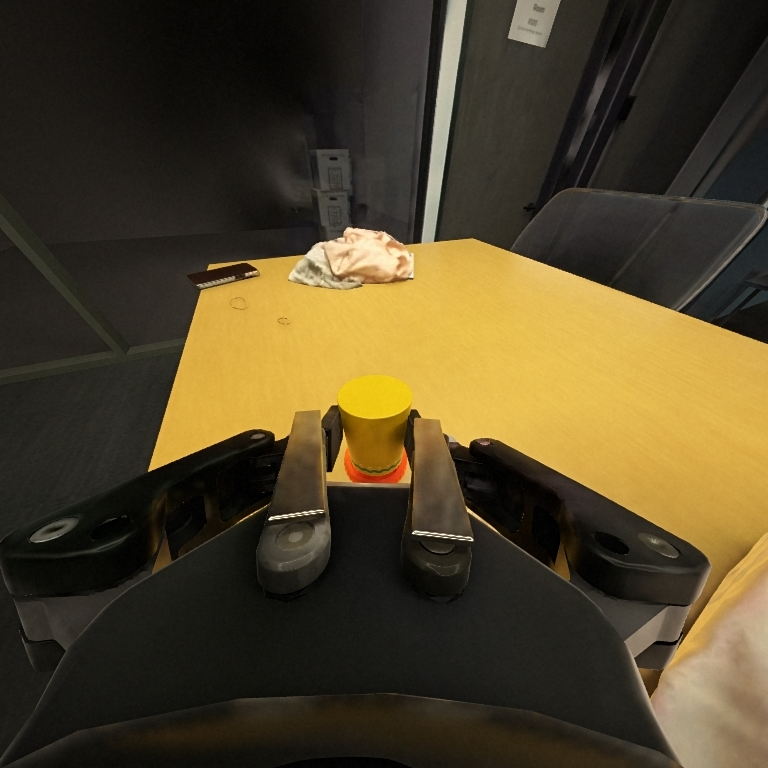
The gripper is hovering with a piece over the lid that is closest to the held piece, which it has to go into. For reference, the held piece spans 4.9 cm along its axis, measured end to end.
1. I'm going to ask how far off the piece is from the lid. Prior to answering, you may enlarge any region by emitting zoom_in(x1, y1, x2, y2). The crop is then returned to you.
zoom_in(290, 330, 520, 560)
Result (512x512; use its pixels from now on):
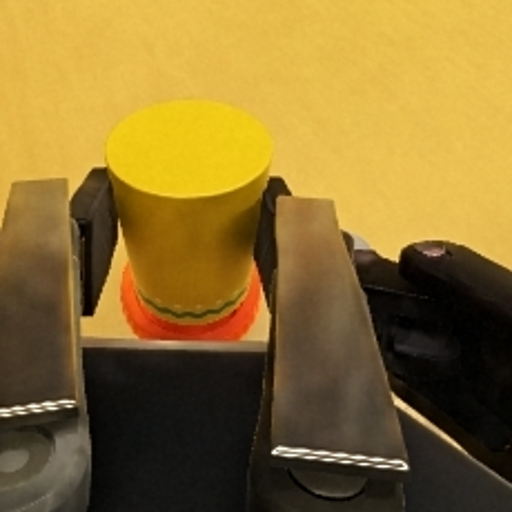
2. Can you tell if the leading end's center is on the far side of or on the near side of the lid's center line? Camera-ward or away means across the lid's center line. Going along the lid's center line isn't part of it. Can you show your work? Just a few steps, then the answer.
Leading end at (192,276), lid at (191,278)
Gap along the axis ≈ 24.0 mm
Pushed straight in, it lands at (192,314)
Its miss has a component of 36.0 px to the near side
Scale that way ≈ 2.74 px/mm
Offset = 36.0 / 2.74 = 13.1 mm
Answer: Near side
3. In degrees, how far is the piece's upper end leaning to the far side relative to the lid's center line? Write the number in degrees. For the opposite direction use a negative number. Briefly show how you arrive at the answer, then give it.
If it were straight, the piece would be seen about 30° from end-on
It's seen about 41° from end-on
Its upper end leans 41 - 30 = 11° to the far side, so its leading end points to the near side
Answer: 11
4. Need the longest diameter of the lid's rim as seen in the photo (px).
112
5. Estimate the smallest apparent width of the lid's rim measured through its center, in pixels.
100
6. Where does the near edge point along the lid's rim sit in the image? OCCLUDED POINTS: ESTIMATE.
(191,333)
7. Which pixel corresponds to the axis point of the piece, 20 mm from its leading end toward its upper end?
(191,227)
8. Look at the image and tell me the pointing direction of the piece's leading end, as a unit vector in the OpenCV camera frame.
[0.00, 0.84, 0.54]
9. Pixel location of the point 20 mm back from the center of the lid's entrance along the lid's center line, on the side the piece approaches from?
(190,246)
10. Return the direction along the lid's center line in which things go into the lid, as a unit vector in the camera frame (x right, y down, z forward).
[-0.02, 0.73, 0.69]
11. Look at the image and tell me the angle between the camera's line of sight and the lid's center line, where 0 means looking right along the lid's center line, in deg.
30
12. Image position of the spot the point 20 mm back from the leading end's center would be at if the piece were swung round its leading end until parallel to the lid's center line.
(191,237)
